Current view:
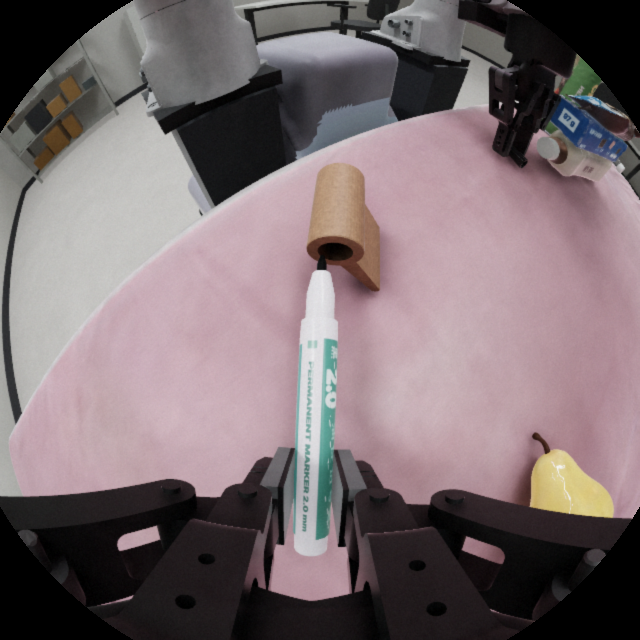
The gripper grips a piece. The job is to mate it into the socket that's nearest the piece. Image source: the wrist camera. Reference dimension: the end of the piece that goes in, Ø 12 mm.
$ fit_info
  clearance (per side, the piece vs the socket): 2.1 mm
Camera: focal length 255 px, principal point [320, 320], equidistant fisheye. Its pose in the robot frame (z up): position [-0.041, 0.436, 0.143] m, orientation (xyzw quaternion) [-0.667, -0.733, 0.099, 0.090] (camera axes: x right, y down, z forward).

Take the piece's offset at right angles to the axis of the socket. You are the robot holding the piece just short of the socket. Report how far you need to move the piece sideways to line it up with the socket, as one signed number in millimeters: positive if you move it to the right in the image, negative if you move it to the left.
+5.7 mm
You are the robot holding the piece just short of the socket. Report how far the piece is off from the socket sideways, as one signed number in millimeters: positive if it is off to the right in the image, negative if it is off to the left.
-5.7 mm
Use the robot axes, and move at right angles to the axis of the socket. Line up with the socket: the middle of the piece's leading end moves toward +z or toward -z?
+z
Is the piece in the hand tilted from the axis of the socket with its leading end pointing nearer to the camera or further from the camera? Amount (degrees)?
0°
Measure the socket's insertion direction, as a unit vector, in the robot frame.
[-1.00, 0.00, 0.00]
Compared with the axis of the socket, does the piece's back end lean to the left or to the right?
Right
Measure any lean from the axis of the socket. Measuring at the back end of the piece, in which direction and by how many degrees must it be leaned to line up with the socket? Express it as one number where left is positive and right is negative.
+3°
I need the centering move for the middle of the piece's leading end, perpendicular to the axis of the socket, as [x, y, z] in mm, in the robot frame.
[0.0, 5.7, 2.3]
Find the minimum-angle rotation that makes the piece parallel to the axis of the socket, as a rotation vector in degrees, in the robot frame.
[0, 0, -3]
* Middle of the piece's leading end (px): [322, 256]
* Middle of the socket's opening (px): [335, 252]
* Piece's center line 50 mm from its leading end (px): [317, 367]
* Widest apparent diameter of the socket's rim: 36 px
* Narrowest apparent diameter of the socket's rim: 18 px
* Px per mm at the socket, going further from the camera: 1.1
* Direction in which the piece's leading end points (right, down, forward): [0.04, -0.96, 0.26]
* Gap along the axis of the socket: 1.3 mm
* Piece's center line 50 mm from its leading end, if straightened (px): [311, 366]
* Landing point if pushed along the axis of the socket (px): [322, 253]
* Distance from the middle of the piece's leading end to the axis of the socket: 6.2 mm
